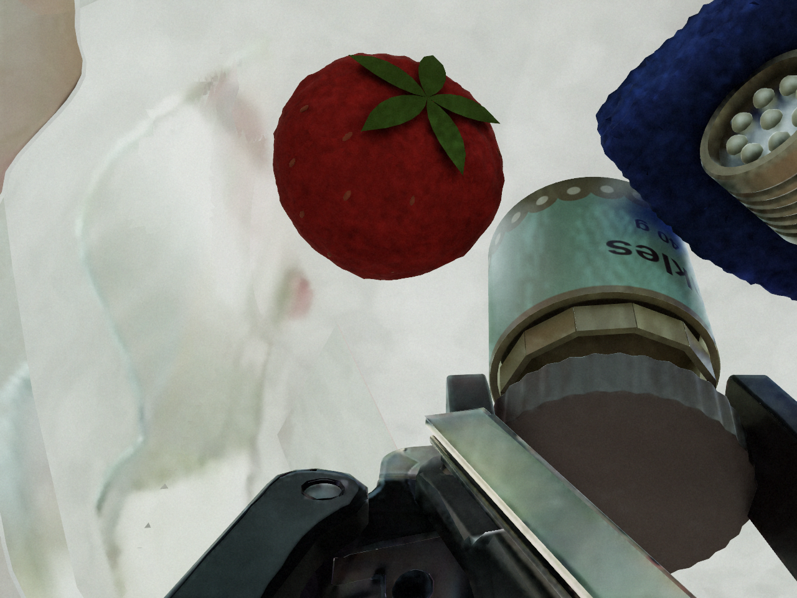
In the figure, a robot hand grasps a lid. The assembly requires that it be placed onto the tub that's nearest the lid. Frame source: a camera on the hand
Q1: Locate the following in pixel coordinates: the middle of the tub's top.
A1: (606, 407)
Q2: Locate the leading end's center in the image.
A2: (609, 454)
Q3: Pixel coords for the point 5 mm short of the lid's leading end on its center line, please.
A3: (610, 473)
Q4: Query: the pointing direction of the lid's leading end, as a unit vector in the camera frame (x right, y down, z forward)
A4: [0.15, -0.58, 0.80]
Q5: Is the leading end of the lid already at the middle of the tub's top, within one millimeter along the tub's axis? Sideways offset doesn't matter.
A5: no
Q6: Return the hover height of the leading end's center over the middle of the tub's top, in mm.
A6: 13.6 mm
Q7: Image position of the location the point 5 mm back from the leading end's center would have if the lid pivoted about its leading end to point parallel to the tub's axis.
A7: (612, 475)
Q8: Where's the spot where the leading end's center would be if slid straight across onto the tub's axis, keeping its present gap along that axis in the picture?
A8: (614, 460)
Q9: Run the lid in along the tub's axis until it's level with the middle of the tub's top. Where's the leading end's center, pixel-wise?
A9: (602, 400)
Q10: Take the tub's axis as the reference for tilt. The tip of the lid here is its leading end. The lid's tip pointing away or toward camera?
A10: away
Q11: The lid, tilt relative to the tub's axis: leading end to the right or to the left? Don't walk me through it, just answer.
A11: right
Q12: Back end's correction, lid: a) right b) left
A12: a
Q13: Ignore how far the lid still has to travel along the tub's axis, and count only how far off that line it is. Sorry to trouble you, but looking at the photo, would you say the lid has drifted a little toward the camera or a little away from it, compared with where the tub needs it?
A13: toward
